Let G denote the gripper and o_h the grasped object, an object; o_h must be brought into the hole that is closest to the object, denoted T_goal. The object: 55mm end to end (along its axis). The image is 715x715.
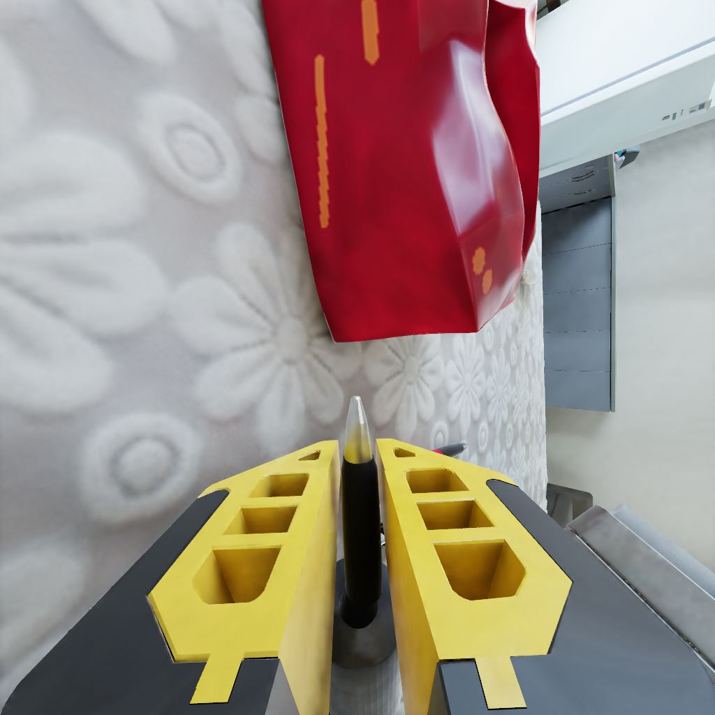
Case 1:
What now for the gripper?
Swing the object's back end 16° to the near side, pivoting on its leading end. Shift the object 1.9 mm left. Then guide it straight in.

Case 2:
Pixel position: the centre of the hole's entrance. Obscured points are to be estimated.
(357, 604)

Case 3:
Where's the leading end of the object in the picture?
(363, 587)

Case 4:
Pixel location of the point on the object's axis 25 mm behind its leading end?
(360, 507)

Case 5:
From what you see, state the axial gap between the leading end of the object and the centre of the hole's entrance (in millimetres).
9.2

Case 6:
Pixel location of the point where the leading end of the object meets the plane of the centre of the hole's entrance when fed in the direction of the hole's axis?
(364, 604)
